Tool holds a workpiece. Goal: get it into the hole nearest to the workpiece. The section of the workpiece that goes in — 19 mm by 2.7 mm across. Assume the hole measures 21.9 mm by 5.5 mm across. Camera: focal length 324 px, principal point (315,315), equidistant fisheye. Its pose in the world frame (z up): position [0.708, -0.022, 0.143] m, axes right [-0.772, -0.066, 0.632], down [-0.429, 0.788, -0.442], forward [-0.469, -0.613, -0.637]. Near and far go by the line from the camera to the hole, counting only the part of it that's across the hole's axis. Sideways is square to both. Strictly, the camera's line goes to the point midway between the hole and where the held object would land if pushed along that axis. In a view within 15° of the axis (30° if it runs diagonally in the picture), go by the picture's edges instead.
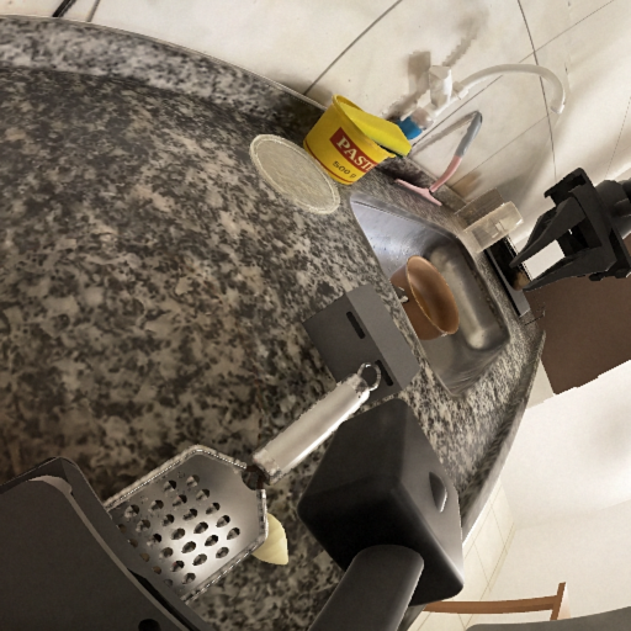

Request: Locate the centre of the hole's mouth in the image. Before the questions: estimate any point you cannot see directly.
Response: (384,373)
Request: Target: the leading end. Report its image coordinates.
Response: (378,367)
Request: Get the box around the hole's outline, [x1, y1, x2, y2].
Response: [374, 359, 393, 386]
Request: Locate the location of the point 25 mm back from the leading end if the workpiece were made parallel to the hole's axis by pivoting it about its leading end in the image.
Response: (361,382)
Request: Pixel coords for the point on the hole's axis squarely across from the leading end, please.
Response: (383,373)
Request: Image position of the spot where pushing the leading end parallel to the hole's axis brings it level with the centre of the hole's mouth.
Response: (378,367)
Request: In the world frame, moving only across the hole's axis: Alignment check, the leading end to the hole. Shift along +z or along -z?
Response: +z
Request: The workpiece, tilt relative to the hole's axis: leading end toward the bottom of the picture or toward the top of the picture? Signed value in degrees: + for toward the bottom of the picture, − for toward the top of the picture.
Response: -0.1
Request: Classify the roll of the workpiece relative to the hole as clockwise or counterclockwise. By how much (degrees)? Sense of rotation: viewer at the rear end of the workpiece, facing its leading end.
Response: 1.6° clockwise
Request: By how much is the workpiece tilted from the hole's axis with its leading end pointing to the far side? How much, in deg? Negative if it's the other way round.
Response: -8.5
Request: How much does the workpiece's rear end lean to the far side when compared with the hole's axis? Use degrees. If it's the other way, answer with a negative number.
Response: 8.5
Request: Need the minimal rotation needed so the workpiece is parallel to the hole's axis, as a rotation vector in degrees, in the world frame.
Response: [6, -6, -2]
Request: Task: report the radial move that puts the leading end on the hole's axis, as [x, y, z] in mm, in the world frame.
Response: [-3.9, 3.8, 1.7]
